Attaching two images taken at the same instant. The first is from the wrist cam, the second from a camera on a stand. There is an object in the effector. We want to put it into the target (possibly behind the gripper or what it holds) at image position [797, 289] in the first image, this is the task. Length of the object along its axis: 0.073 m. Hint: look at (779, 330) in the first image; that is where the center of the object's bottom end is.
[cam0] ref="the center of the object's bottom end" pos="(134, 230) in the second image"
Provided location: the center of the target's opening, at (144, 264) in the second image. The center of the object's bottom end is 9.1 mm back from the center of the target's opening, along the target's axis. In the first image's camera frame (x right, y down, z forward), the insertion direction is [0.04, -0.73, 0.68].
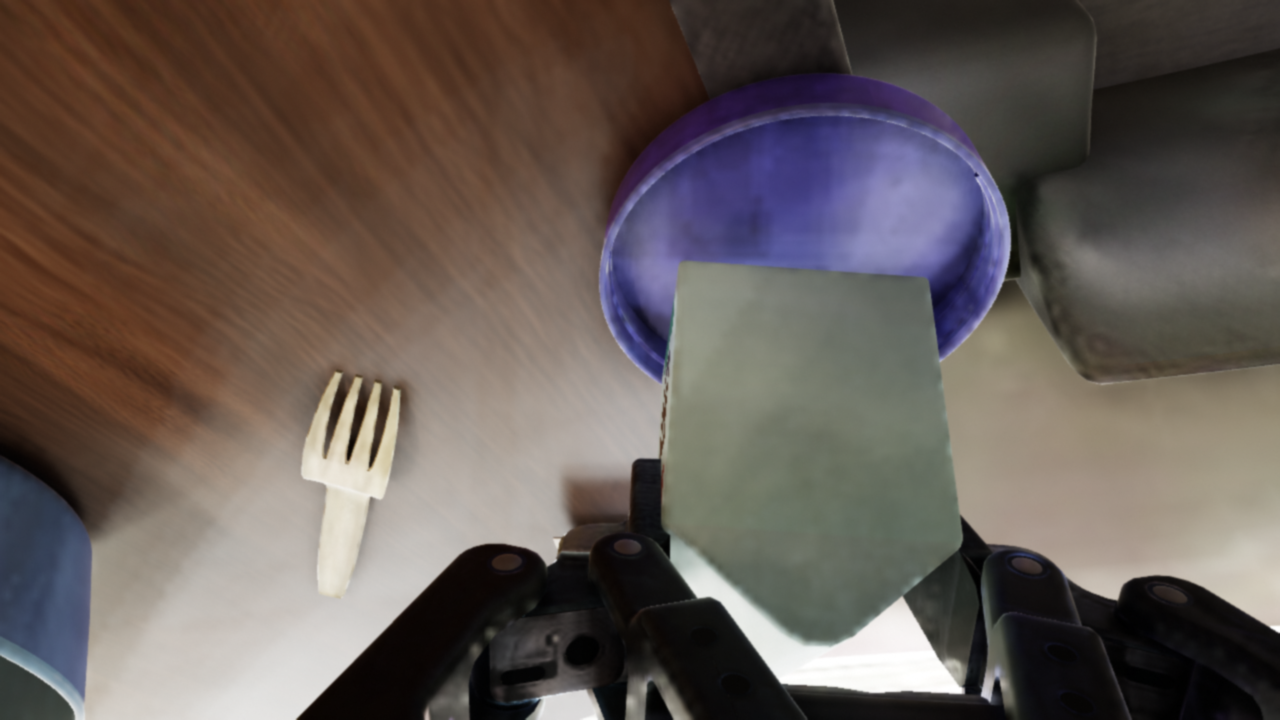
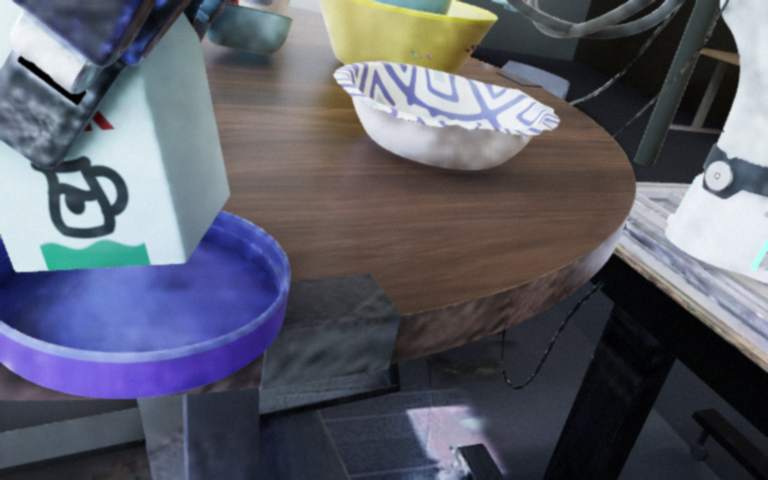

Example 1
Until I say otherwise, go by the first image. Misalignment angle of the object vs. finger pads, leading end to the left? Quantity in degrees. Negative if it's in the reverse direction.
-1

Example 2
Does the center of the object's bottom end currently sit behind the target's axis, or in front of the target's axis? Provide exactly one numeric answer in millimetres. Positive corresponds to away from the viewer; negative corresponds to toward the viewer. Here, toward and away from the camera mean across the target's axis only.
3.3

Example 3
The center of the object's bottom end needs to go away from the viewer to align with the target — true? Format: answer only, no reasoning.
No

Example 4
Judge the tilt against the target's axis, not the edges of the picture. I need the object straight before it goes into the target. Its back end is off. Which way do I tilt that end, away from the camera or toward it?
Toward the camera.

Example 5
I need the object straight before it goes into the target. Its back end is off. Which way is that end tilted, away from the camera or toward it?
Away from the camera.

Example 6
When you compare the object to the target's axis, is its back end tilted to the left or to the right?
Left

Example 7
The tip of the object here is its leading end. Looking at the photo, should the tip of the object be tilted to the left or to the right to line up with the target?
To the left.

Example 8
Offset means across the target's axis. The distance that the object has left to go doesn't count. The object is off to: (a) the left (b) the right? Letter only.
a
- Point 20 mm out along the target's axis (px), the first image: (807, 351)
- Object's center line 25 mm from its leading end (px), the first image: (782, 430)
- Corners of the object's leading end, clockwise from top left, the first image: (677, 257), (929, 275), (858, 386), (662, 372)
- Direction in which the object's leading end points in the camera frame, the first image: [0.06, -0.88, 0.48]
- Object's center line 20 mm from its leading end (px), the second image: (117, 171)
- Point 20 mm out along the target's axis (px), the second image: (144, 208)
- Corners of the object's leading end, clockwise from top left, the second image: (13, 274), (93, 204), (231, 195), (186, 264)
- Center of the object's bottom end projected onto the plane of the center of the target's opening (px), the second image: (134, 255)
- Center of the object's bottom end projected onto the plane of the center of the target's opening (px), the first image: (776, 303)
